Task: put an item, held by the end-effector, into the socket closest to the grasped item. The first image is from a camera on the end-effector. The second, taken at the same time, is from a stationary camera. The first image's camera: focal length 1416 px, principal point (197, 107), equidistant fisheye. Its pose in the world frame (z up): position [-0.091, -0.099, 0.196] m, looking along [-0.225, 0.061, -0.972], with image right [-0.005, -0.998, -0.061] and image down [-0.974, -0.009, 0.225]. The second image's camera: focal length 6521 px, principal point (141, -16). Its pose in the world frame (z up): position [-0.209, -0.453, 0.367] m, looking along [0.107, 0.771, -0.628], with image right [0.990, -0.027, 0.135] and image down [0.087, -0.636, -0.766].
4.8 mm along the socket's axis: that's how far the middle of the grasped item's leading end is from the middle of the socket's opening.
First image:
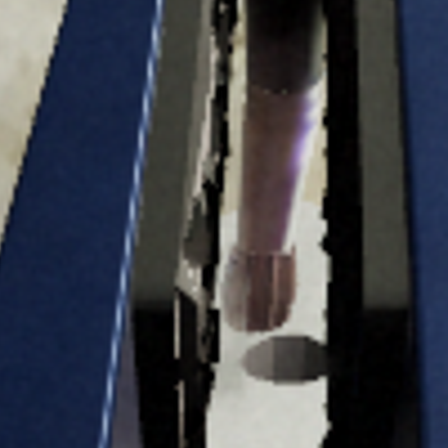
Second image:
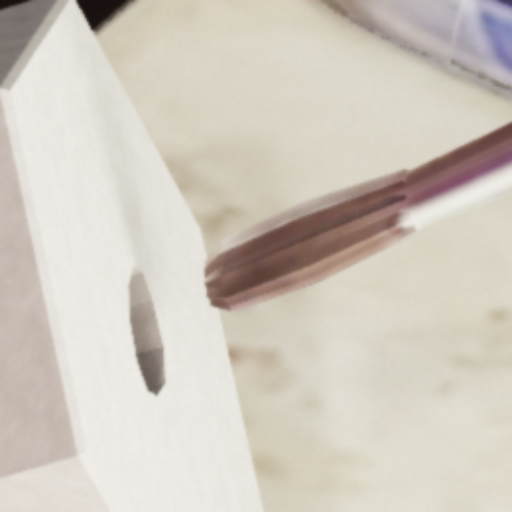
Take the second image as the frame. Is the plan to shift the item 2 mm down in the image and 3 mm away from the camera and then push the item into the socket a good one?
Not yet. That move goes the wrong way. Swing the item's back end 6.2° down in the image and 6.1° away from the camera, pivoting on its leading end. Shift the item 2 mm down in the image and 3 mm toward the camera. Then slide it straight in.
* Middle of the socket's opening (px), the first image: (291, 358)
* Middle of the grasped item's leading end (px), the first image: (256, 327)
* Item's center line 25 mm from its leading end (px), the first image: (261, 197)
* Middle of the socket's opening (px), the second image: (146, 334)
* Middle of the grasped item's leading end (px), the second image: (209, 284)
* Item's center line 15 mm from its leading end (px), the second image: (388, 208)
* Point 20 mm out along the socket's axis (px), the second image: (403, 259)
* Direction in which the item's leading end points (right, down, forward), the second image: [-0.87, 0.38, 0.32]
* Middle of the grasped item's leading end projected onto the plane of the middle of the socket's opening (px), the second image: (149, 301)
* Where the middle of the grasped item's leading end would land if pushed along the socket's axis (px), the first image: (255, 354)
